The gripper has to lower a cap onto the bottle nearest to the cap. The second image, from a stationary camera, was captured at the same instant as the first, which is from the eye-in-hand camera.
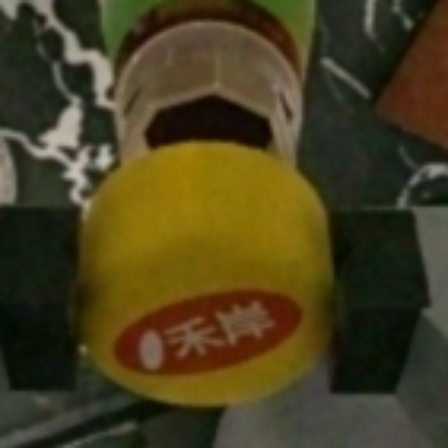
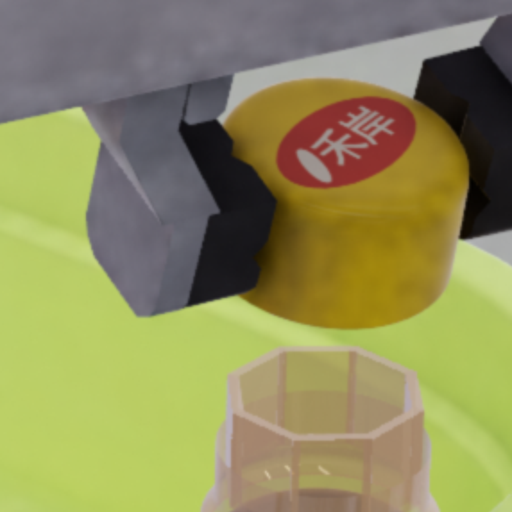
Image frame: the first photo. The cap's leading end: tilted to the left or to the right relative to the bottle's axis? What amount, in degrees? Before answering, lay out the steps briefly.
Leading end at (204, 235)
10 mm back along its center line: (205, 291)
If it were straight, that would be at (204, 280)
The difference has a component of 0.9 px to the right
At about 8.37 px/mm, that's 0.9 / 8.37 = 0.1 mm
Its back end leans asin(0.1 / 10) = 1° that way, so its leading end points to the left
Answer: left, 1°

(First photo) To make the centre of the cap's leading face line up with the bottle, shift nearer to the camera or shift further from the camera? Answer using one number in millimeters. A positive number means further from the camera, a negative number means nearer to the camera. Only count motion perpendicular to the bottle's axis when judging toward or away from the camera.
0.1

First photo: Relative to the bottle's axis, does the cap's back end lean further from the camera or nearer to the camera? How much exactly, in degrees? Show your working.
If it were straight, the cap would be seen about 32° from end-on
It's seen about 43° from end-on
Its back end leans 43 - 32 = 11° further from the camera, so its leading end points nearer to the camera
Answer: further, 11°

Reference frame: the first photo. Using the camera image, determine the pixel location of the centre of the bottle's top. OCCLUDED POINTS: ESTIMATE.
(207, 163)

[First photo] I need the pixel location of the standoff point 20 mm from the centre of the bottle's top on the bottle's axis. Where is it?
(206, 237)

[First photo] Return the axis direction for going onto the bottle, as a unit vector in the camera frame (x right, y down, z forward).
[0.04, -0.33, 0.94]

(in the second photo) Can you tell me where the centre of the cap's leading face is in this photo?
(326, 253)

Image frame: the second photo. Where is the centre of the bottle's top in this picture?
(324, 392)

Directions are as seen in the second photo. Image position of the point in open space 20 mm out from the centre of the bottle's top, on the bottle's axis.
(329, 250)

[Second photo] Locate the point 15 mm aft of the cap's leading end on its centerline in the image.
(343, 155)

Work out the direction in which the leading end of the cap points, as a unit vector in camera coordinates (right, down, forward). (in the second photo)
[-0.13, 0.77, 0.62]

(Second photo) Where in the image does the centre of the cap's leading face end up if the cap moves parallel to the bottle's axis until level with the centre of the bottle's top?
(321, 392)

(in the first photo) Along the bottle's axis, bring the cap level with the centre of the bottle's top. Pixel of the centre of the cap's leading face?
(205, 163)
